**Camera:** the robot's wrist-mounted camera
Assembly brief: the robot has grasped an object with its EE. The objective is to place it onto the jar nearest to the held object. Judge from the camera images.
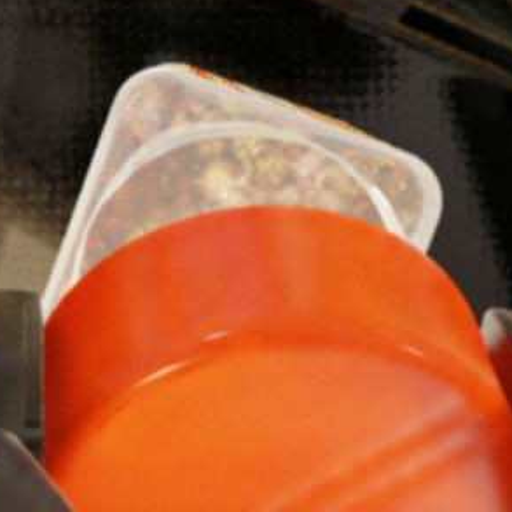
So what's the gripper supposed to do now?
Swing the object's tail end 5 degrees left and 25 degrees up in the image, pivoting on its leading end. Shift the object 5.4 mm up in the image. Then guide it straight on.
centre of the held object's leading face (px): (253, 397)
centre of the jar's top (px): (244, 312)
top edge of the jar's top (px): (244, 134)
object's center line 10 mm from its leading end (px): (265, 453)
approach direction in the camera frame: [0.06, -0.04, 1.00]
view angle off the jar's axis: 12 degrees

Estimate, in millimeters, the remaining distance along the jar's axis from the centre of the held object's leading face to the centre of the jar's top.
Hard to tell when looking along the axis: about 11 to 32 mm. A look from the side would help.
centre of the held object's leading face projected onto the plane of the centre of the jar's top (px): (243, 349)
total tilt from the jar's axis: 26 degrees
